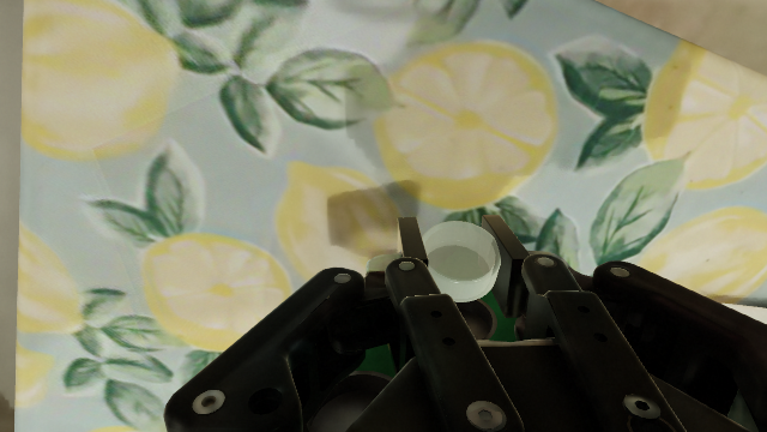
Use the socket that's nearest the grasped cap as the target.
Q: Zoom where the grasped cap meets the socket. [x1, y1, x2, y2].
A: [380, 190, 560, 370]
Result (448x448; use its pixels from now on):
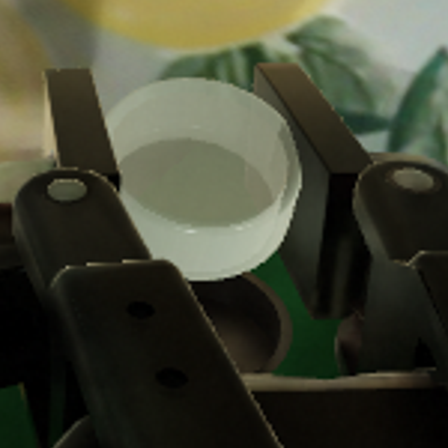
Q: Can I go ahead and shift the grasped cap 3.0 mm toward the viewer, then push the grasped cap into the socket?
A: Not yet. That move goes the wrong way. Tilt the grasped cap's back end 4° to the left and 18° away from the viewer, pivoting on its leading end. Shift the grasped cap 3.0 mm away from the viewer. Then push it straight in.
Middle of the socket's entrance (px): [179, 316]
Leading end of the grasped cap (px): [189, 201]
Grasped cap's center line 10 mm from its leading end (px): [198, 156]
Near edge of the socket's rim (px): [174, 386]
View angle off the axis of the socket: 51°
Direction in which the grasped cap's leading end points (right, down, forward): [0.00, 0.71, 0.70]
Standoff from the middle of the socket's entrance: 23.3 mm
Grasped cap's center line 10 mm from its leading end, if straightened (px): [193, 141]
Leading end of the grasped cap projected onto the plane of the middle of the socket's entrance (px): [181, 330]
